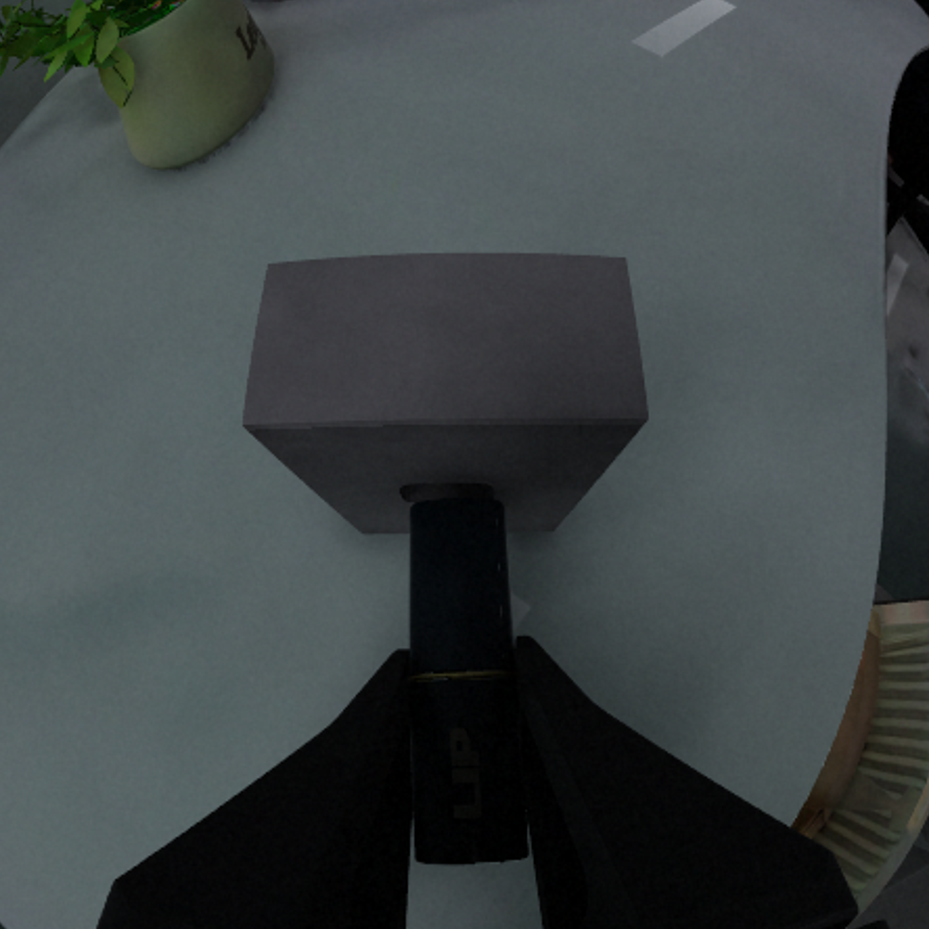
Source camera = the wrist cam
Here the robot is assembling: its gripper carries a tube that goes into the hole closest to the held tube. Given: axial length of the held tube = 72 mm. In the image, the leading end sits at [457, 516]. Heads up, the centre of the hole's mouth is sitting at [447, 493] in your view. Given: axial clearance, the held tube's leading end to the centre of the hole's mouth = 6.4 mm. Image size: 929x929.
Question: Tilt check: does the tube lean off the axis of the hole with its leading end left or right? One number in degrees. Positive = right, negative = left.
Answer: -1

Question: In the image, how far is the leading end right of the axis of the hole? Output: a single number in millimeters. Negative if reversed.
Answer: +2.3

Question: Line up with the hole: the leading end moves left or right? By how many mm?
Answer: 2.3 mm left

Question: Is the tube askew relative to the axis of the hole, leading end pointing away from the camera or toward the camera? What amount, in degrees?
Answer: 15° away

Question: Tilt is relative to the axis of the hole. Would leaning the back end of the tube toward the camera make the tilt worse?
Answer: Yes

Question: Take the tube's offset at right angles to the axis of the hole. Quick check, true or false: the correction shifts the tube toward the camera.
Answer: False

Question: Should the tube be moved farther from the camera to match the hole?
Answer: Yes

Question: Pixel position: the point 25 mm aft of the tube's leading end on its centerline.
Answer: [461, 625]

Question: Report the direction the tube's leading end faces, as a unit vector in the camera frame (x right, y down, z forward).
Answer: [-0.06, -0.87, 0.48]

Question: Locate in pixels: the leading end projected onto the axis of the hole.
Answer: [447, 520]

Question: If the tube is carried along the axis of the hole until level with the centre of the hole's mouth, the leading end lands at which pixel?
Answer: [457, 488]
